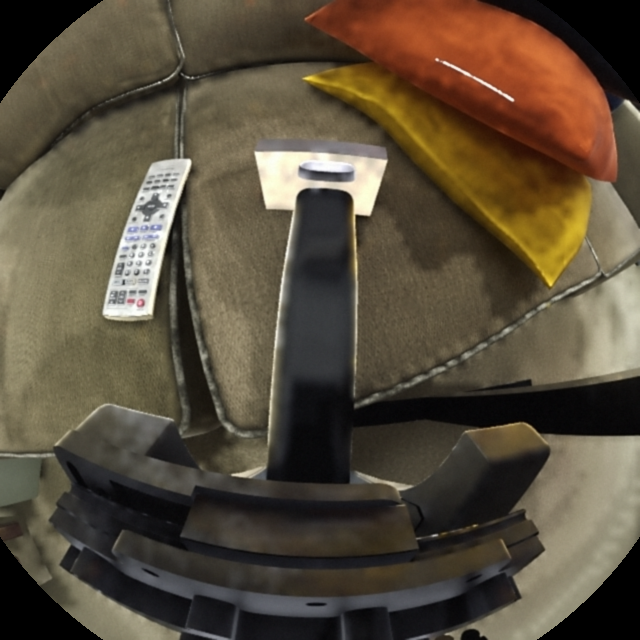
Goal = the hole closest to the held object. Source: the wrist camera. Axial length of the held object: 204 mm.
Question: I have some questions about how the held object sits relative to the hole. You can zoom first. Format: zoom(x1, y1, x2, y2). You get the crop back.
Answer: zoom(190, 130, 520, 460)
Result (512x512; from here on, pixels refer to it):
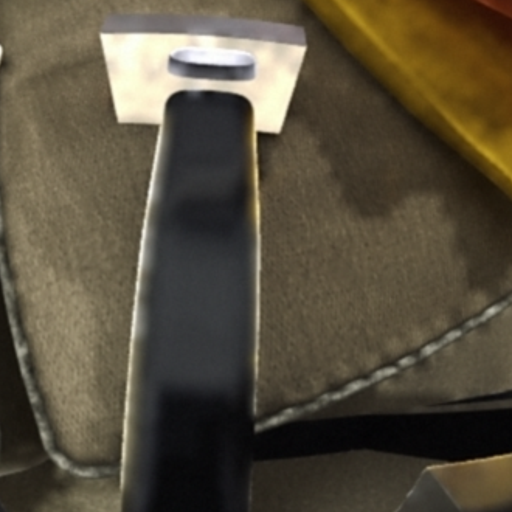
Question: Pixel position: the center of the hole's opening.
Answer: [212, 64]
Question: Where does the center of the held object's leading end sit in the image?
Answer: [210, 99]
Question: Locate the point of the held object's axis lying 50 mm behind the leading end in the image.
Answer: [204, 188]
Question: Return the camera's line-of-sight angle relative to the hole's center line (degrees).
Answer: 42°
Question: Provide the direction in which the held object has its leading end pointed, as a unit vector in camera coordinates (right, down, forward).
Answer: [0.06, -0.97, 0.25]
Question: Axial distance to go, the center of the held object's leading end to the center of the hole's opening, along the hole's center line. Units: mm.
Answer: 17 mm
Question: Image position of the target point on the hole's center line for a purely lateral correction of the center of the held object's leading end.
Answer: [210, 89]
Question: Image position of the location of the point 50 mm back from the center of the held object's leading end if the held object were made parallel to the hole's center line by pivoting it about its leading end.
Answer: [204, 186]
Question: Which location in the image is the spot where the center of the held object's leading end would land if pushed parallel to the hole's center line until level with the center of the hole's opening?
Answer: [211, 75]
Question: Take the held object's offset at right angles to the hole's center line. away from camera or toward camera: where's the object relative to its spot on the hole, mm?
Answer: away from camera, 7 mm
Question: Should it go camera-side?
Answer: Yes.
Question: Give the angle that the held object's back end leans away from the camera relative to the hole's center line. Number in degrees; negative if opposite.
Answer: 1
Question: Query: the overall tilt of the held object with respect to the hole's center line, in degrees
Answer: 1°
